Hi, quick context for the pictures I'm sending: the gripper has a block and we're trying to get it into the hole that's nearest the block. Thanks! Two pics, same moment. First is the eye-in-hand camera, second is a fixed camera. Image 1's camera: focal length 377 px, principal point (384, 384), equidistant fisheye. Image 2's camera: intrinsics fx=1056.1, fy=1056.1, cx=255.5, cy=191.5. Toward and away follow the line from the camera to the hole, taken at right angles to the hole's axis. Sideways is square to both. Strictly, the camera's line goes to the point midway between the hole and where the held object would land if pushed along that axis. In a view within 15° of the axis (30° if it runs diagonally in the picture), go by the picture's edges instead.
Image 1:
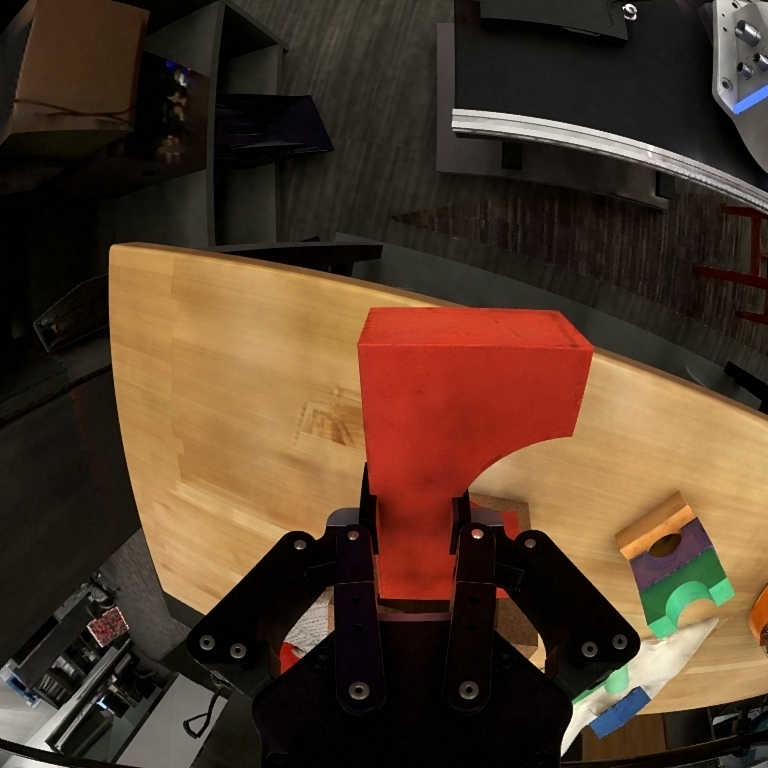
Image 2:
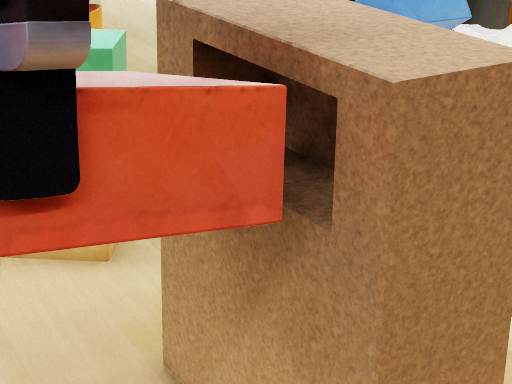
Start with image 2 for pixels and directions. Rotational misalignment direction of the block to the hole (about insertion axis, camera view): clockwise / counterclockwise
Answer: counterclockwise

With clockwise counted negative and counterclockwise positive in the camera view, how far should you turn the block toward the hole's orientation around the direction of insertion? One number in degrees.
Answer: -10°

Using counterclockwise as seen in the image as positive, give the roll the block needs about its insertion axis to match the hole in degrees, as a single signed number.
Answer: -10

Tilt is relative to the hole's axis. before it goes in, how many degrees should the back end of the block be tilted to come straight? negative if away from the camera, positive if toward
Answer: -9°

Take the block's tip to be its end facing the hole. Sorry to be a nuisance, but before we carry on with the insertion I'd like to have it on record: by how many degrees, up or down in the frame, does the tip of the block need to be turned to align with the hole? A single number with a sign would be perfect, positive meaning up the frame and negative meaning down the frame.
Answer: +6°
